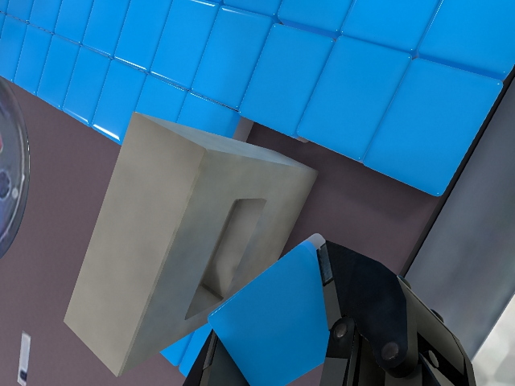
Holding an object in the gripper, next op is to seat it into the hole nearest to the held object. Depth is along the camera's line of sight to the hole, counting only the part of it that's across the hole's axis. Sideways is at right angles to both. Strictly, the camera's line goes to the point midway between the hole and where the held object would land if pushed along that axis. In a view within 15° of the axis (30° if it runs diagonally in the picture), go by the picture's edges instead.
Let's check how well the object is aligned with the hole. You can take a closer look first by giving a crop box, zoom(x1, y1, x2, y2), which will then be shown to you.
zoom(140, 116, 410, 386)
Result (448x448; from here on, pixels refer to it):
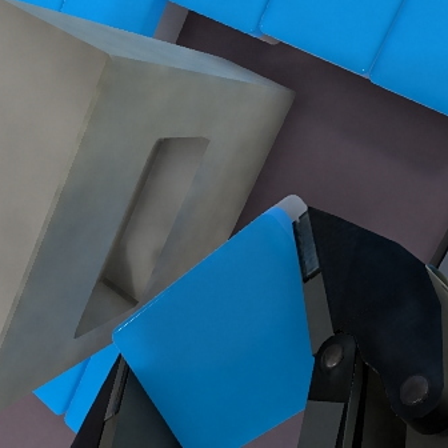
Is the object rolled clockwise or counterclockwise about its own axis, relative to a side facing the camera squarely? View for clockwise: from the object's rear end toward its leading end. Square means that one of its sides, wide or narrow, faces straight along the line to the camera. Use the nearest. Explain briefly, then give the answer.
Across its leading end, its midline runs from [134, 314] to [282, 199]
Square to the camera, that would run from [117, 326] to [284, 198]
So it's rolled about 27° counterclockwise
Answer: counterclockwise
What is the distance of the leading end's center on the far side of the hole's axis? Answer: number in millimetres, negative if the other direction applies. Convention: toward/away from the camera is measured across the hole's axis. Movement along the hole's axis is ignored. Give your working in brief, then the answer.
Leading end at [203, 260], hole at [145, 233]
Gap along the axis ≈ 15.2 mm
Pushed straight in, it lands at [155, 228]
Its miss has a component of 5.9 px farther from the camera
Scale that way ≈ 1.5 px/mm
Offset = 5.9 / 1.5 = 3.9 mm
Answer: 3.9
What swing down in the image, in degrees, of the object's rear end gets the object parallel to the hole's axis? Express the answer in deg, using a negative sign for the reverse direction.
-21
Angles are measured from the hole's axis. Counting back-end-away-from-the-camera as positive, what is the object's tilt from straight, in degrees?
15 degrees
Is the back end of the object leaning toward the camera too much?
No
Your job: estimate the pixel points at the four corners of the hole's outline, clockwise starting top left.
[155, 138], [212, 136], [137, 305], [70, 341]
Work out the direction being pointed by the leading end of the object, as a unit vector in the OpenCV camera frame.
[-0.60, -0.78, 0.21]
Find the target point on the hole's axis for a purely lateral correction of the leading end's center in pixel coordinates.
[194, 266]
